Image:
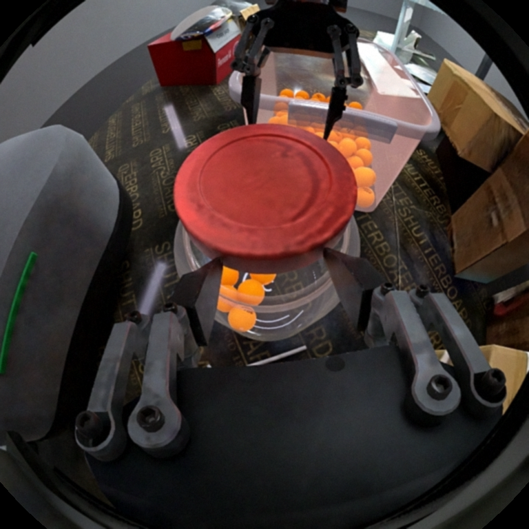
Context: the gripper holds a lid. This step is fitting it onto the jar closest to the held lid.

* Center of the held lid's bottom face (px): (265, 193)
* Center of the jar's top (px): (265, 215)
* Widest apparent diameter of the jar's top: 168 px
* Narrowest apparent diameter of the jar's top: 145 px
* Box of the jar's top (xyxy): [182, 156, 350, 301]
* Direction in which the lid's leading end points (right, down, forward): [0.02, 0.40, 0.92]
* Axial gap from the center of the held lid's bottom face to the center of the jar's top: 17.9 mm
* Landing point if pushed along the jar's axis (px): (265, 206)
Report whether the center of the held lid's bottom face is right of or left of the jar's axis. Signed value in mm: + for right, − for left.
0.3
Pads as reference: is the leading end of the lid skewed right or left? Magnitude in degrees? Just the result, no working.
Left, 2 deg
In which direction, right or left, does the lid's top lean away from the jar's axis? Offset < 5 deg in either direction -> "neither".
neither
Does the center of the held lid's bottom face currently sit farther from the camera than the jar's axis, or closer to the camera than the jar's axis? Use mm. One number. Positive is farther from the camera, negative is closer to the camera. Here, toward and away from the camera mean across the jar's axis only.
8.4
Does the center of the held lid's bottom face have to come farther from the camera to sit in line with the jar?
No
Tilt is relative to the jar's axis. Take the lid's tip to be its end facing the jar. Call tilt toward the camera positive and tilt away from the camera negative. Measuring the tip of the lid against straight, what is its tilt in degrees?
+3°
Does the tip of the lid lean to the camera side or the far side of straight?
It leans to the camera side, by 3°.
